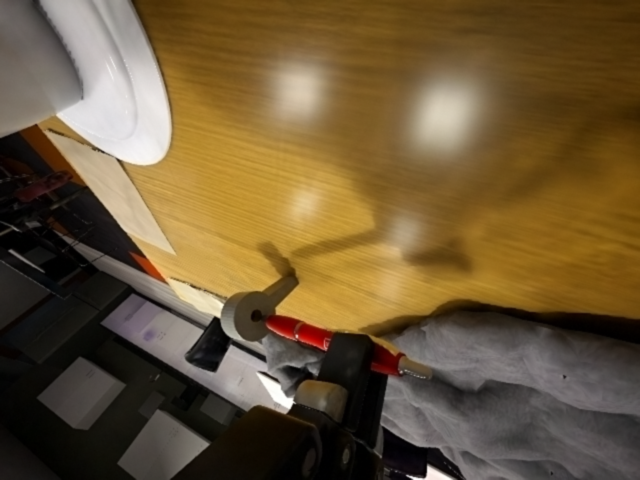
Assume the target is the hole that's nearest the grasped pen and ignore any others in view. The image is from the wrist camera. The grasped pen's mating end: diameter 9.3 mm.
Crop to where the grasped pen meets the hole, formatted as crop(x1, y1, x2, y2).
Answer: crop(230, 270, 330, 370)
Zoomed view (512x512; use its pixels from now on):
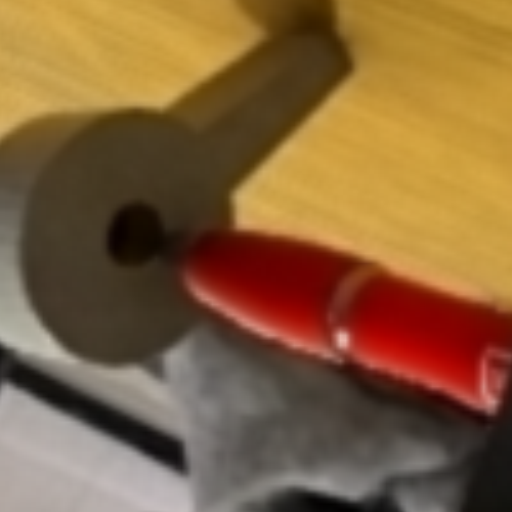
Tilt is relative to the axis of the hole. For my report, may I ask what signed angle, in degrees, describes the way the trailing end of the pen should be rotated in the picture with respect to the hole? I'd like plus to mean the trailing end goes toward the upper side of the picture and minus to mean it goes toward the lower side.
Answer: +6°
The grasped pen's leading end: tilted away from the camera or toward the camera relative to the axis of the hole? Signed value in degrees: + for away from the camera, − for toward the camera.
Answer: 3
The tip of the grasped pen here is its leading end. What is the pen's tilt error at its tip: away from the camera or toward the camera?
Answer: The tip is off by 3° away from the camera.
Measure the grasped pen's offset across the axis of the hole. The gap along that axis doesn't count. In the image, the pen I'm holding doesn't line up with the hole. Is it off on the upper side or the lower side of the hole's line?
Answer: lower
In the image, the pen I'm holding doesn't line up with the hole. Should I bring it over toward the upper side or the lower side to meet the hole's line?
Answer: upper
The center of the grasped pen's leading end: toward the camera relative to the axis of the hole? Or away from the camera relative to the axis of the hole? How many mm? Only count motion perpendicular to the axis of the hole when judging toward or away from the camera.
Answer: toward, 2.0 mm
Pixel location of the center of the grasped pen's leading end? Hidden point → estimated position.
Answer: [165, 246]
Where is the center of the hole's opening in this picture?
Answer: [135, 235]
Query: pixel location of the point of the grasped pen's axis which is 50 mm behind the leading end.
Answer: [357, 310]
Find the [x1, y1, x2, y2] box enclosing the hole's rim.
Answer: [106, 201, 163, 269]
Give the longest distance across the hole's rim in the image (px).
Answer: 69 px
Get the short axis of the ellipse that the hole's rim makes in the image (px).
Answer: 55 px
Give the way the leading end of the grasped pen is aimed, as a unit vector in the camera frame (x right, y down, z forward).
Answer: [-0.68, 0.07, 0.73]
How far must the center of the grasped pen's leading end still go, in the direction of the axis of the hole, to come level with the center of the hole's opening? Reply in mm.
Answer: 11.9 mm
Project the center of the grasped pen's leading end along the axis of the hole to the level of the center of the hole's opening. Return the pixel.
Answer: [124, 242]
